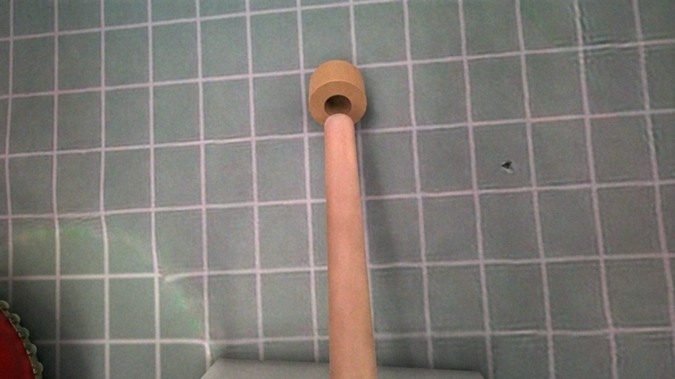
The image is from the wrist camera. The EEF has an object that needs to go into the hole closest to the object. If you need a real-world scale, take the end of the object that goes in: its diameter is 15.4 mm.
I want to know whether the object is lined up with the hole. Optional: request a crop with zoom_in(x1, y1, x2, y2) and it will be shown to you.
zoom_in(240, 60, 400, 220)
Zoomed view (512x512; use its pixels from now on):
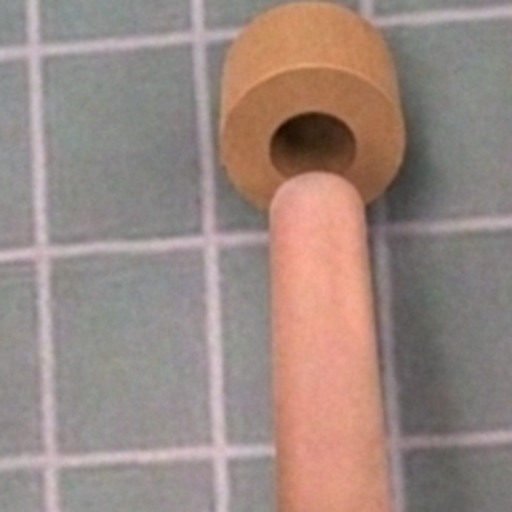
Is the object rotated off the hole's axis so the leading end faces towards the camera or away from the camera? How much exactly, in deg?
Towards, 6°
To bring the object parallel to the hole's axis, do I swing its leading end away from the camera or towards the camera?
Away
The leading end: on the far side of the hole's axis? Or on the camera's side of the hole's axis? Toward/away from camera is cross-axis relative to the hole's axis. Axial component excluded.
Camera's side
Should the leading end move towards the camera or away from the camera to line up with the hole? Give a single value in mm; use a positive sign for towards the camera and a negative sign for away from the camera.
-6
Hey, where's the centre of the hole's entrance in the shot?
(313, 150)
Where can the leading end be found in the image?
(315, 195)
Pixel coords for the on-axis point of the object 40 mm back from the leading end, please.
(328, 403)
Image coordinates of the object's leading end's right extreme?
(356, 192)
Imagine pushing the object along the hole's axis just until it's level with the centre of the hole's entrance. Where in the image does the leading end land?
(311, 123)
